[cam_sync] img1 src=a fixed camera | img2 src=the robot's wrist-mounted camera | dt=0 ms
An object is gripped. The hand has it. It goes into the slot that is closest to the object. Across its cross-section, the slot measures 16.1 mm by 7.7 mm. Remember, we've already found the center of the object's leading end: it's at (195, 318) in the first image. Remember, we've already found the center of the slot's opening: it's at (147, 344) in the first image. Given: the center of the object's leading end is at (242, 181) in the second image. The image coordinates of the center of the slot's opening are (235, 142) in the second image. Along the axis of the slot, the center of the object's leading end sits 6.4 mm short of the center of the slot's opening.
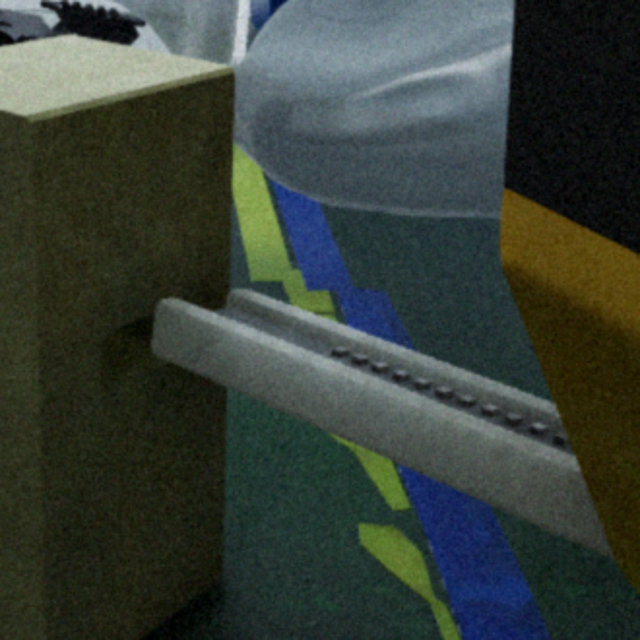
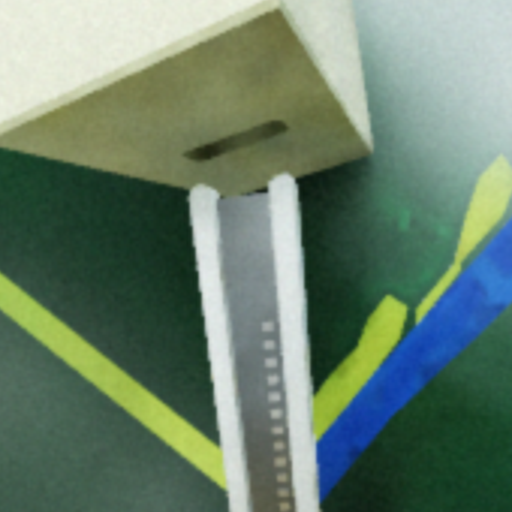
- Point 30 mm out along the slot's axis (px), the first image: (354, 418)
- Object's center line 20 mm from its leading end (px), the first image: (322, 369)
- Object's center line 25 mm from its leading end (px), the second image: (259, 353)
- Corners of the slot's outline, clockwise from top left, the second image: (177, 155), (278, 118), (292, 129), (199, 162)
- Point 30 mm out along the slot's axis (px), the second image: (277, 338)
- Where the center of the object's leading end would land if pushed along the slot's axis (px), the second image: (232, 132)
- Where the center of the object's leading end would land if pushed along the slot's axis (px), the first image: (154, 304)
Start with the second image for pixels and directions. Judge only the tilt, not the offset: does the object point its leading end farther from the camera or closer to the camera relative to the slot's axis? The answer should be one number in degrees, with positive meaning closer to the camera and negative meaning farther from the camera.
+1
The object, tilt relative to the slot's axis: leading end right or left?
Right
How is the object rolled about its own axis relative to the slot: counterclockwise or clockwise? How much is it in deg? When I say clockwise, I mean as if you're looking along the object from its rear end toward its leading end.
10° clockwise
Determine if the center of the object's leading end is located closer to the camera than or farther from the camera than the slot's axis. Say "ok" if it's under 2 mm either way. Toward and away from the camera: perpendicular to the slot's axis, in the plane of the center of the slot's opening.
Closer
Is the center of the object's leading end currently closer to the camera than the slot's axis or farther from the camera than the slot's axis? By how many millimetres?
5.0 mm closer
